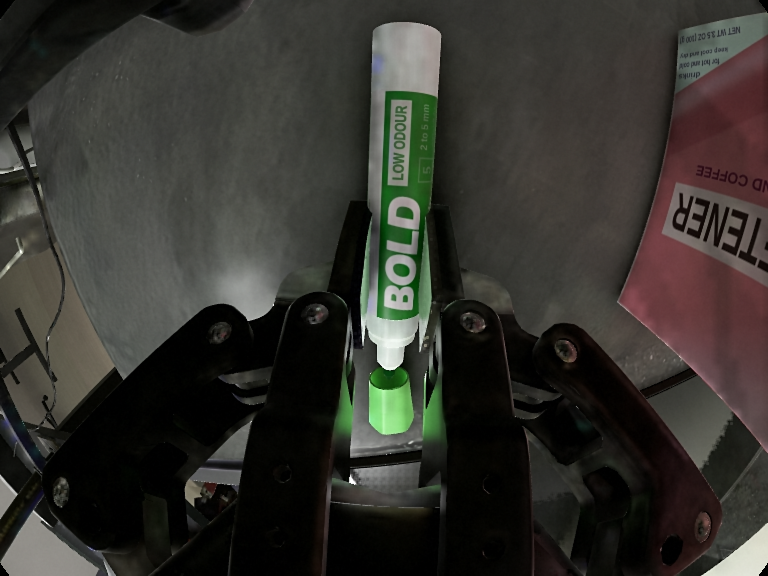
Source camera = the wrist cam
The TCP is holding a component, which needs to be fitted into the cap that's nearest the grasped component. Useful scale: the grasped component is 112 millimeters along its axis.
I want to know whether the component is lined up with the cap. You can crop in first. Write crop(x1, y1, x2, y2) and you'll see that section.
crop(320, 320, 440, 440)
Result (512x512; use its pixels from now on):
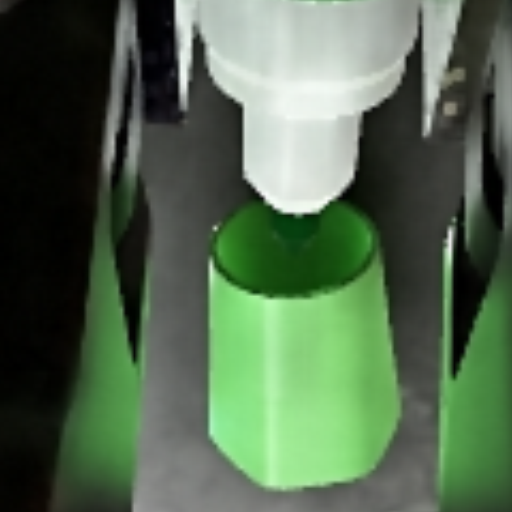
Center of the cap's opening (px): [293, 243]
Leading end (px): [293, 249]
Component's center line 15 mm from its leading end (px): [302, 107]
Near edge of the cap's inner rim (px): [297, 294]
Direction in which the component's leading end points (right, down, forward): [-0.04, 0.91, 0.42]
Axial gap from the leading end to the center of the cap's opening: 2.1 mm
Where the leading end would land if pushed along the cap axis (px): [294, 268]
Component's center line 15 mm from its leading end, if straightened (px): [284, 105]

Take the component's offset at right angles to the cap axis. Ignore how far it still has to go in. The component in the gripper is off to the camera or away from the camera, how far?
To the camera, 3.5 mm.

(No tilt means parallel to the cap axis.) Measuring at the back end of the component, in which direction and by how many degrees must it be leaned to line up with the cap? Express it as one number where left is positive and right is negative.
+5.6°
